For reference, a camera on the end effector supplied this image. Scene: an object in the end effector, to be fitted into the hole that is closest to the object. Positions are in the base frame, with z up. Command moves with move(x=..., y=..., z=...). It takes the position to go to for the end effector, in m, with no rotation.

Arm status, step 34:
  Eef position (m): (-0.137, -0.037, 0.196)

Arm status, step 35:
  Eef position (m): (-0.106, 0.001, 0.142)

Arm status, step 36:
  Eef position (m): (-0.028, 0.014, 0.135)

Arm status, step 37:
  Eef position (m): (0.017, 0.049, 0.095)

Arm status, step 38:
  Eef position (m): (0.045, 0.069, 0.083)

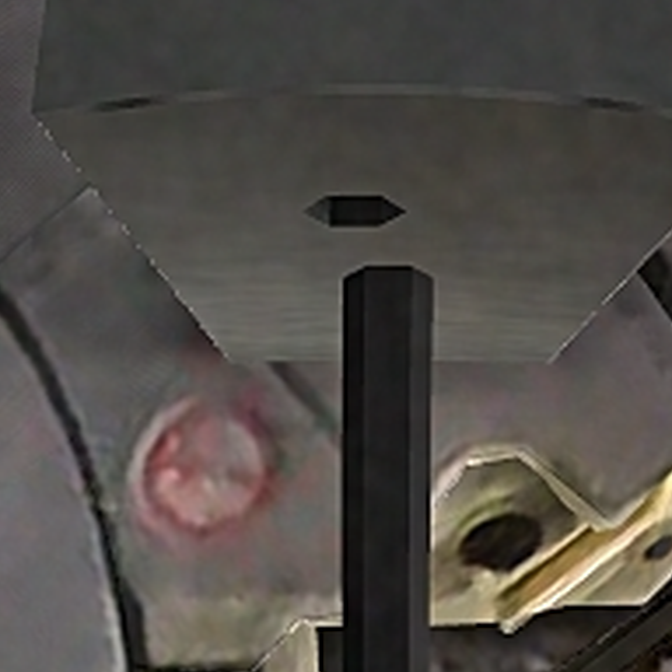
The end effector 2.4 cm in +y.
move(x=0.045, y=0.093, z=0.083)
